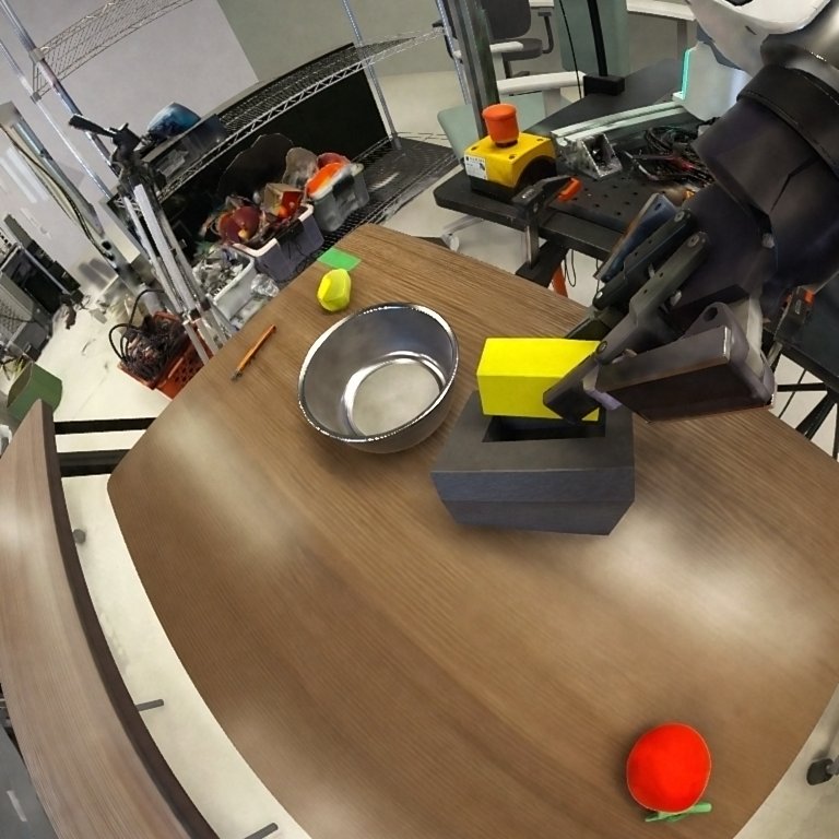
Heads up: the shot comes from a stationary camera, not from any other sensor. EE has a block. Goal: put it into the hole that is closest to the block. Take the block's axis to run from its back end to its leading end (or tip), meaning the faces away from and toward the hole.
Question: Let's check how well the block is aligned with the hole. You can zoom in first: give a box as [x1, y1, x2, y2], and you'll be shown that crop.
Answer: [430, 240, 670, 480]
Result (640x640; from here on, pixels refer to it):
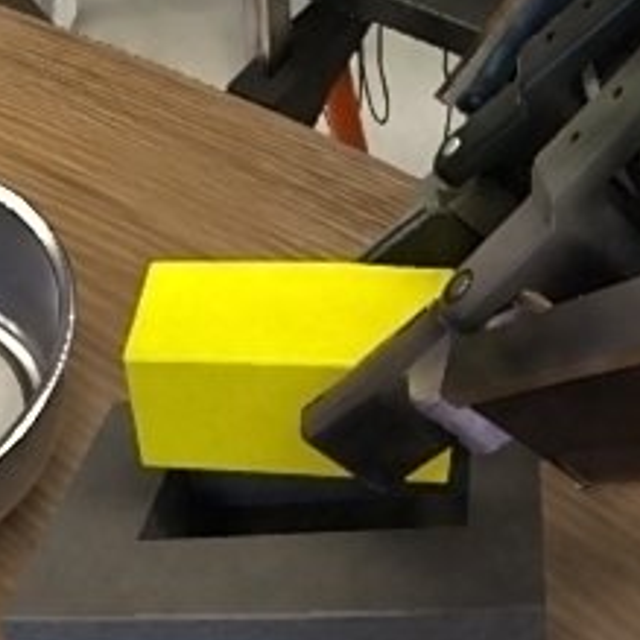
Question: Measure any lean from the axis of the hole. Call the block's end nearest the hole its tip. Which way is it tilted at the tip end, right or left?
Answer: left
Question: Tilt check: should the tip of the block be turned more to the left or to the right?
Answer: right
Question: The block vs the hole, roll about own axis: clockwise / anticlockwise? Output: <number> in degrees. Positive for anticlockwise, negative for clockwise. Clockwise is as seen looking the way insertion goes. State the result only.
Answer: 1
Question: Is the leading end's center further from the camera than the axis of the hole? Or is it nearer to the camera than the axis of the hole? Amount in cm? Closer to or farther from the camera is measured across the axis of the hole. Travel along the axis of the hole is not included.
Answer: 0.59 cm further
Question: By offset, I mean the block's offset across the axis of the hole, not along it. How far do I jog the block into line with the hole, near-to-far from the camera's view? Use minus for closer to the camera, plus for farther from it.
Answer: -5.9 mm
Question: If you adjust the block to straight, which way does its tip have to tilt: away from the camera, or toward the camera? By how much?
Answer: Toward the camera, 14 degrees
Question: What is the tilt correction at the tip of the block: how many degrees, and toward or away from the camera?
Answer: 14° toward the camera
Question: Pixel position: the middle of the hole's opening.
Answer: [309, 480]
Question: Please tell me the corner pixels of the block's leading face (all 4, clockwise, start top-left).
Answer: [168, 369], [447, 380], [447, 486], [142, 468]
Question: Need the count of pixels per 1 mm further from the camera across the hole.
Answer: 2.8
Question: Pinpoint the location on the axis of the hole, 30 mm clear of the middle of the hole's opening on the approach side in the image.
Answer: [281, 349]
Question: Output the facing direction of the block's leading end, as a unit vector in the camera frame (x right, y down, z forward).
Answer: [0.24, 0.68, 0.70]
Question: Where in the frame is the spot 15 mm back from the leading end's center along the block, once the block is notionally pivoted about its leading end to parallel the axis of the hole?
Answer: [286, 357]
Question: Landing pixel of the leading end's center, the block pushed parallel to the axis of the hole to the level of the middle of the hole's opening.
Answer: [309, 464]
